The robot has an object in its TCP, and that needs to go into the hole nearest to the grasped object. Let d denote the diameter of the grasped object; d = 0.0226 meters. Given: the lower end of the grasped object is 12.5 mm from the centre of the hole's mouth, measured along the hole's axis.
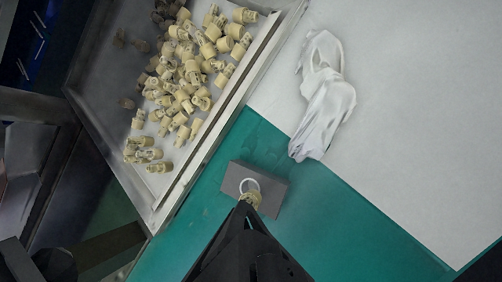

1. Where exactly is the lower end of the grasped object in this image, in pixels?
(253, 197)

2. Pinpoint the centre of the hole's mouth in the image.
(249, 188)

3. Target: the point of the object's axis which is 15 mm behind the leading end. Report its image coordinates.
(249, 201)

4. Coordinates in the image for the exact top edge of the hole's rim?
(249, 179)

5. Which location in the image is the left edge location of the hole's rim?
(241, 188)

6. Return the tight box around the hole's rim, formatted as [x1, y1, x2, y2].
[241, 179, 258, 198]

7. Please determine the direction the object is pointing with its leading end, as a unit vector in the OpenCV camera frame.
[0.31, 0.00, 0.95]

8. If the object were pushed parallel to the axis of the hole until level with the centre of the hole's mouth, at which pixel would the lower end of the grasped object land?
(257, 194)

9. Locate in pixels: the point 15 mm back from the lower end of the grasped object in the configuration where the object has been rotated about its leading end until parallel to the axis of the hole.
(248, 201)

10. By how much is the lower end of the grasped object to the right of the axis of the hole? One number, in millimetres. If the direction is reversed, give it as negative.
10.1

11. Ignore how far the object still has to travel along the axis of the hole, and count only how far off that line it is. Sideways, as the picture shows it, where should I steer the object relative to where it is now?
Further left

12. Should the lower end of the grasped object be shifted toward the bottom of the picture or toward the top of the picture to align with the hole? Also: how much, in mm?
up, 5.8 mm

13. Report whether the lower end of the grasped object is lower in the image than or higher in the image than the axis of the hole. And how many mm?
lower, 5.8 mm
